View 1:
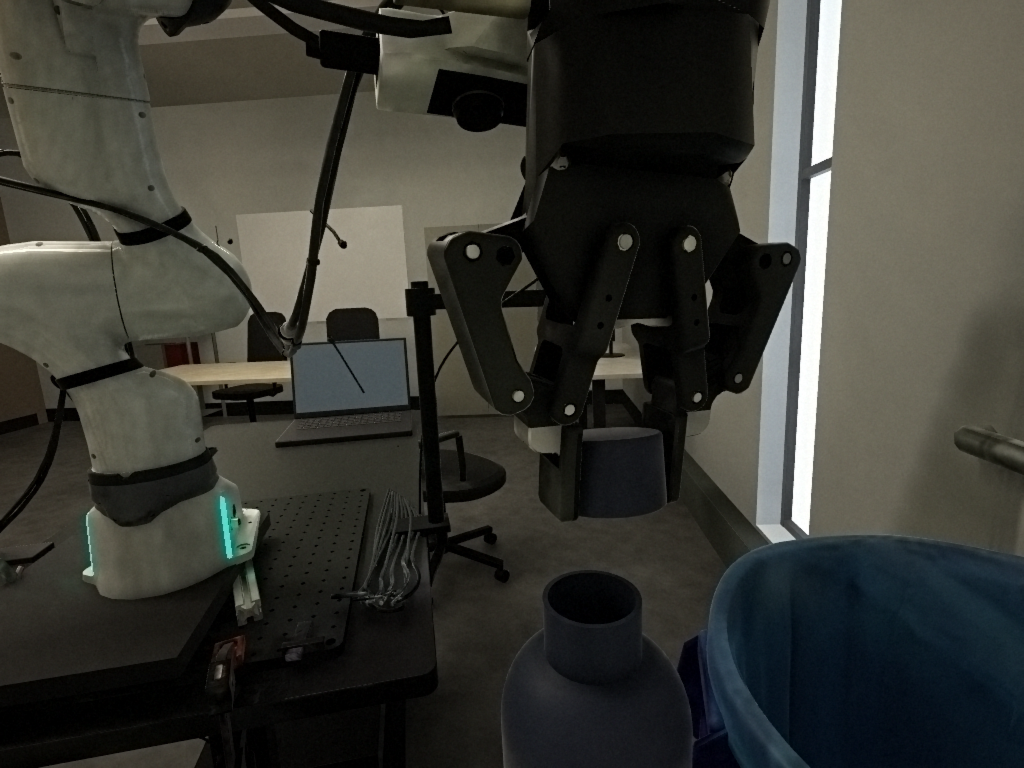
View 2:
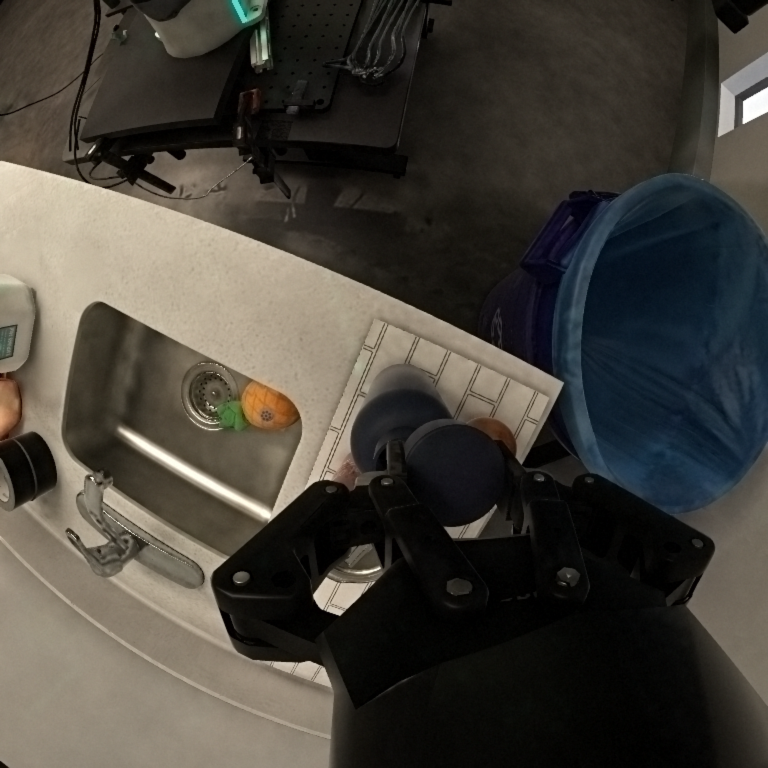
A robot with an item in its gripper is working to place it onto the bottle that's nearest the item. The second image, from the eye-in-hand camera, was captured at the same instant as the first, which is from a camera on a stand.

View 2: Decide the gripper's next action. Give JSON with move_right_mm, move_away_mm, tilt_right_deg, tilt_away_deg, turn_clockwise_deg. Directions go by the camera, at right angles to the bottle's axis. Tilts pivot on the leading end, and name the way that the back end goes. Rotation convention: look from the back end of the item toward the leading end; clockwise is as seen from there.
{"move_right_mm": -19.8, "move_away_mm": 10.1, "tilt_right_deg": -4, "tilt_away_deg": 9, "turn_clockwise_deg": 0}
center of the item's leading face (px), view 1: (611, 504)
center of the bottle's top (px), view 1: (591, 596)
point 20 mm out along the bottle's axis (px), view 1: (590, 546)
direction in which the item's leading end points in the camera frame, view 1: [0.07, 1.00, 0.02]
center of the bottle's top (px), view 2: (405, 468)
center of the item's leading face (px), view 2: (444, 463)
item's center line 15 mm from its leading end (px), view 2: (450, 470)
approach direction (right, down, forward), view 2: [0.04, -0.16, 0.99]
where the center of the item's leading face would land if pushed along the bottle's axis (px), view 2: (438, 445)
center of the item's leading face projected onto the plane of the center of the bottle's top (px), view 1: (612, 567)
